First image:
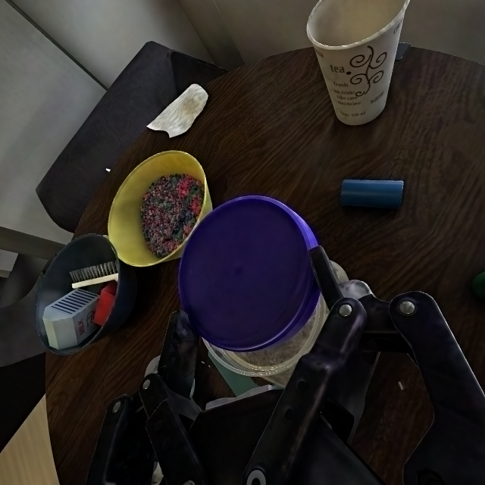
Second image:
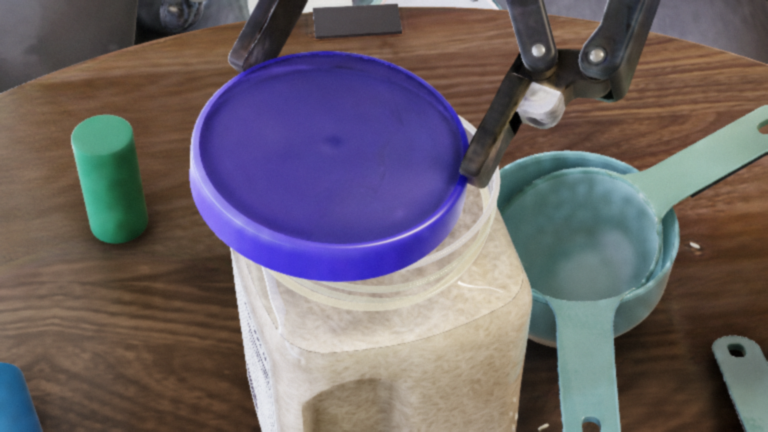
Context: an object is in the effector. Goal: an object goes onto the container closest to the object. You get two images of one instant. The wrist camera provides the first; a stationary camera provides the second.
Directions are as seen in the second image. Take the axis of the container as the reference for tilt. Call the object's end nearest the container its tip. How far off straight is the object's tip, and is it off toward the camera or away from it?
2°, away from the camera
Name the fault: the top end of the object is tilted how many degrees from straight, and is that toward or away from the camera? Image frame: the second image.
2 degrees toward the camera
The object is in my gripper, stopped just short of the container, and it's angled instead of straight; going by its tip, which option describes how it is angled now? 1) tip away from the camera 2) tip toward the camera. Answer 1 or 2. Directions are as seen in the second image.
1
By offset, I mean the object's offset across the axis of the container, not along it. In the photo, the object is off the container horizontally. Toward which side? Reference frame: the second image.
The left side
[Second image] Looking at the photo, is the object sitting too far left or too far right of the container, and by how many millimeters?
Too far left, 16 mm
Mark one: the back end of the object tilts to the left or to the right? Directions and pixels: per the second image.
right
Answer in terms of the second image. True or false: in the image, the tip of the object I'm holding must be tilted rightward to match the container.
True
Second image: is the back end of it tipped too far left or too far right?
right
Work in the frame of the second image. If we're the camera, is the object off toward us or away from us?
toward us
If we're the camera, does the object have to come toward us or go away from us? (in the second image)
away from us
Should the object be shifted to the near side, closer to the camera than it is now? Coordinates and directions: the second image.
No
